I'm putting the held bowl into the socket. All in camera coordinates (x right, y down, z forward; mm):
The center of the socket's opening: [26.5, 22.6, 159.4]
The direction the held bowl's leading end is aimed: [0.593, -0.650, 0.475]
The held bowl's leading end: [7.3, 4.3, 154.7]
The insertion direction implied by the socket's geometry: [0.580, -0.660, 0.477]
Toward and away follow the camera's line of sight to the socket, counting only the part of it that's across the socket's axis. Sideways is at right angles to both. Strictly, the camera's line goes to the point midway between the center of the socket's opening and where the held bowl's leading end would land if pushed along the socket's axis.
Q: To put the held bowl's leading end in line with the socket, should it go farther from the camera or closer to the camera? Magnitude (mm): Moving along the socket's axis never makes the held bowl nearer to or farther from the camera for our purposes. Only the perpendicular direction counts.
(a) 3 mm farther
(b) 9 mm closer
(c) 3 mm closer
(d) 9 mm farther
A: d
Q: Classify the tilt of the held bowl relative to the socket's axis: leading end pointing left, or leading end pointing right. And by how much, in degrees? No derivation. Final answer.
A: Right, 1 degree
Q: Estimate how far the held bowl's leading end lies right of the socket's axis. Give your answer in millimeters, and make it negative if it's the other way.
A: -25
